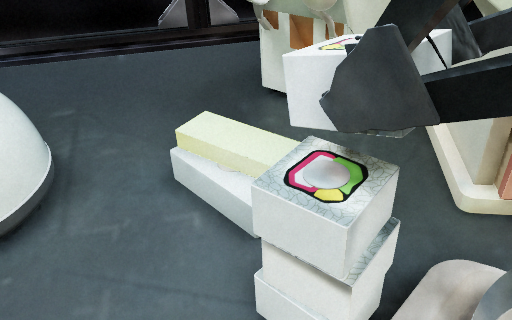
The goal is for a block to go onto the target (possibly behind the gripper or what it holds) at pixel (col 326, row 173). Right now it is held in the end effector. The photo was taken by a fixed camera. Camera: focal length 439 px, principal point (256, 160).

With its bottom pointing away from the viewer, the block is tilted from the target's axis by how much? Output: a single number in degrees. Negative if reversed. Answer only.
-12

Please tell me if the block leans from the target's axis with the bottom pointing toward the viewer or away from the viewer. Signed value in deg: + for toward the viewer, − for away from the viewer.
12

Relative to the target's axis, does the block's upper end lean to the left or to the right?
left

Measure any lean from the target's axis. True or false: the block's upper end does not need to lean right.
false

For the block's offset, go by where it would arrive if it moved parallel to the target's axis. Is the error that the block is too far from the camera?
Yes

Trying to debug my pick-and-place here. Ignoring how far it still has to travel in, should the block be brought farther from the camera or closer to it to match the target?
Closer

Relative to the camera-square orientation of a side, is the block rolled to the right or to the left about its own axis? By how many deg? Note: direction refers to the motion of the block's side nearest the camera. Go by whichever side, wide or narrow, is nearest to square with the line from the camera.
left, 29°

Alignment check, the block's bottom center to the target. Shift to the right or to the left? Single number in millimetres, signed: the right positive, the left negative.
-12.5
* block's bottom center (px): (370, 115)
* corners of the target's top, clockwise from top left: (248, 182), (310, 133), (401, 164), (348, 227)
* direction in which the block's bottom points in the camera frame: [0.15, 0.92, 0.35]
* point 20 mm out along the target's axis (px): (329, 122)
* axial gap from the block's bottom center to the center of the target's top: 19.0 mm
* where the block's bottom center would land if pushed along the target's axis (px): (364, 163)
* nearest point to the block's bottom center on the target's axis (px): (329, 125)
